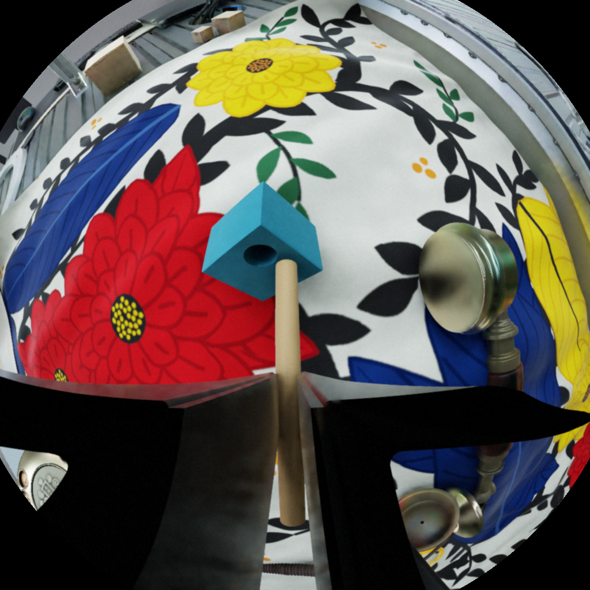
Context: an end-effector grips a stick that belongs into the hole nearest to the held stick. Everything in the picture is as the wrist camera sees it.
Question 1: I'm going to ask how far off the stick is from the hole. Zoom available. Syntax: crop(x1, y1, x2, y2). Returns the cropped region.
crop(190, 220, 340, 370)
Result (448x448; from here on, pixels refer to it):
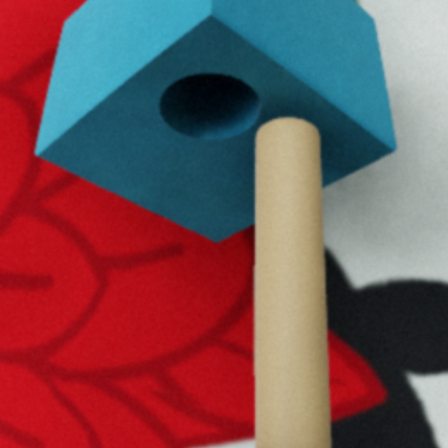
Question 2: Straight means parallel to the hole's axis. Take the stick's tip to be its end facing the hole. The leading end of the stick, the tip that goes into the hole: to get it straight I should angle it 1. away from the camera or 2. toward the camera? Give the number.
1
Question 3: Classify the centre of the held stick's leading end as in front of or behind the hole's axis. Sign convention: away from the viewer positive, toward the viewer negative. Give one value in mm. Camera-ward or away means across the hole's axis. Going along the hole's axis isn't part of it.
3
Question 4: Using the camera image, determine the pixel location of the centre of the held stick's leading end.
[287, 132]
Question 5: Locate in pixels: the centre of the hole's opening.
[210, 108]
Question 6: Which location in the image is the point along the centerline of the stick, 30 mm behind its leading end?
[291, 376]
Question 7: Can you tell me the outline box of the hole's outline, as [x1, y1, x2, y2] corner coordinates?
[159, 73, 261, 139]
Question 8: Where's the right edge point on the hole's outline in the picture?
[261, 107]
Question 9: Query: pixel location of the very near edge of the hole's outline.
[207, 72]
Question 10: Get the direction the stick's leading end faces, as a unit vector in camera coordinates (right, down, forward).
[-0.03, -0.91, 0.42]
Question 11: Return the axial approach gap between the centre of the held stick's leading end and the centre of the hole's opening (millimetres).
2 mm
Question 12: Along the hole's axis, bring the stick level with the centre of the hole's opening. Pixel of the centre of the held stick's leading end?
[287, 120]
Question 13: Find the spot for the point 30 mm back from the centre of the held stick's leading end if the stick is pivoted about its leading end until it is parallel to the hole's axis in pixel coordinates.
[301, 367]
